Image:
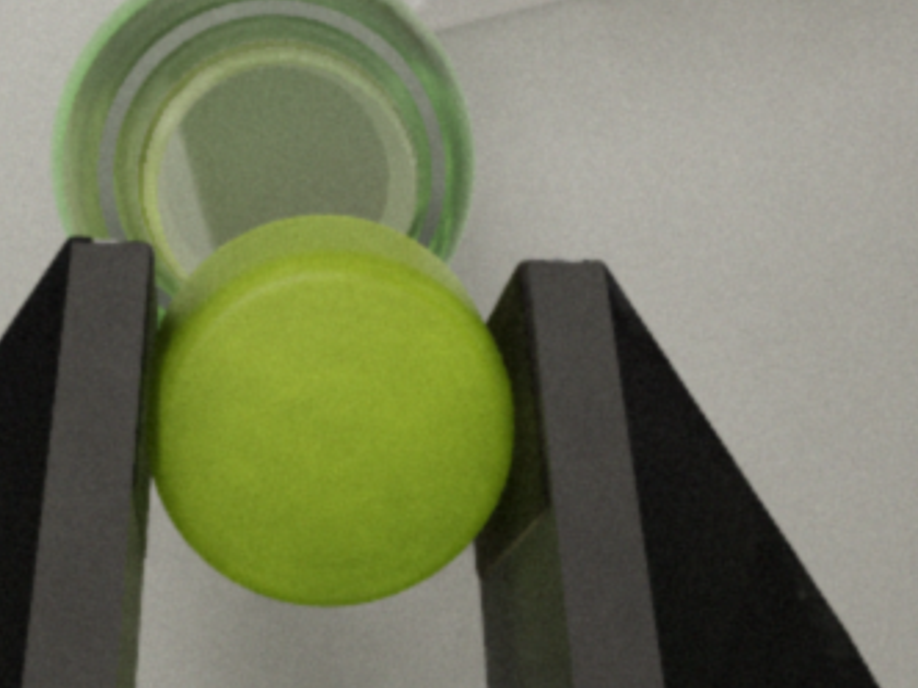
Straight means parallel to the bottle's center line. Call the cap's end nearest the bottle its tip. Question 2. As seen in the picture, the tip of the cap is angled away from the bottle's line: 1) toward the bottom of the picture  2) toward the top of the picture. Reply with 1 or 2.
2
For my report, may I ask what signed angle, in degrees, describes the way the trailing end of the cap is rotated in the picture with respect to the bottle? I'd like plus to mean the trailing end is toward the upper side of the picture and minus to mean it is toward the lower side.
-8°
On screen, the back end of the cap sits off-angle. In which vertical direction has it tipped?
Down
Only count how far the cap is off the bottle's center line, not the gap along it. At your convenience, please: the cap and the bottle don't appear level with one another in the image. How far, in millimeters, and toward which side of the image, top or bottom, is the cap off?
Toward the bottom, 15 mm
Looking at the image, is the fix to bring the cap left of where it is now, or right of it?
The fix is to bring it left.
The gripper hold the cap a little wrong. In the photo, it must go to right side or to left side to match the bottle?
Left side
